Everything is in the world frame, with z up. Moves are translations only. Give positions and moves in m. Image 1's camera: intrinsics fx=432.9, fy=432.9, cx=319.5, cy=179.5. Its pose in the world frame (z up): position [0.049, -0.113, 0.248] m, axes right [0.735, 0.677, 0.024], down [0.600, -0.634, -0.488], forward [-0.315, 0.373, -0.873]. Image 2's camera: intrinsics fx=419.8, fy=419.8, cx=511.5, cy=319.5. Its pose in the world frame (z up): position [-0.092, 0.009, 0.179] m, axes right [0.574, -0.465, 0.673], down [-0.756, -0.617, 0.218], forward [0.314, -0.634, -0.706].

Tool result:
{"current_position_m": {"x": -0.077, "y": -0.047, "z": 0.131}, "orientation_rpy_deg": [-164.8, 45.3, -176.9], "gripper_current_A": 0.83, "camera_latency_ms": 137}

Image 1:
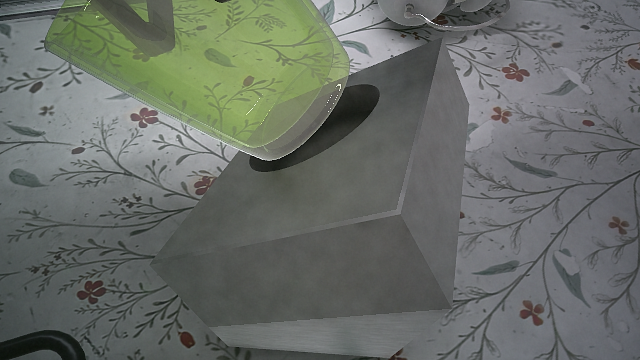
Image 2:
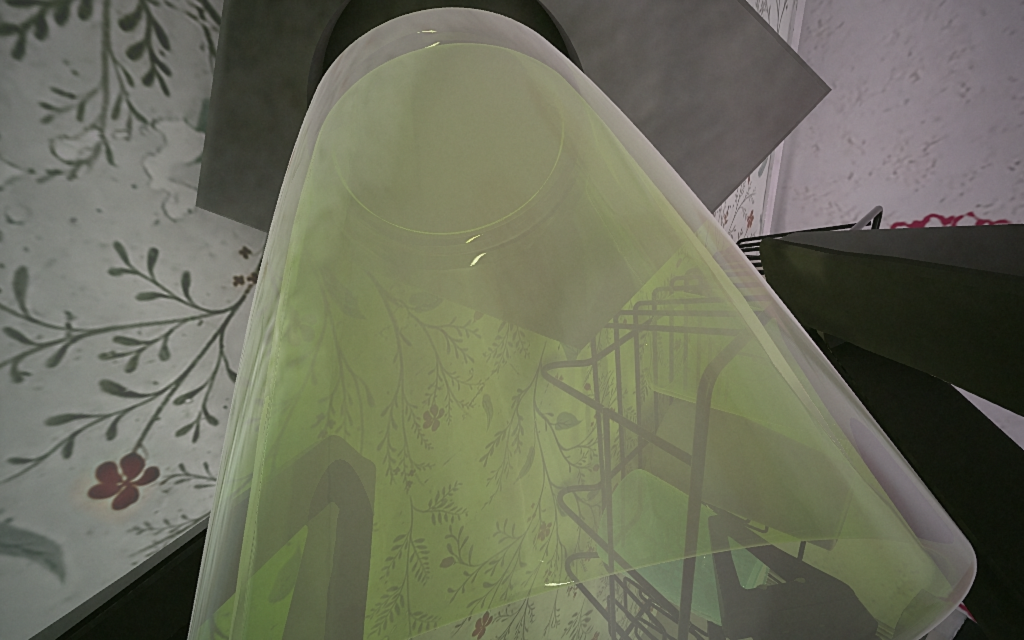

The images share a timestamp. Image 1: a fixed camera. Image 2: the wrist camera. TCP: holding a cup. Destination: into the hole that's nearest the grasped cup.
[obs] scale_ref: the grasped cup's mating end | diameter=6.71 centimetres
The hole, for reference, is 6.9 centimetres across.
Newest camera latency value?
137 ms
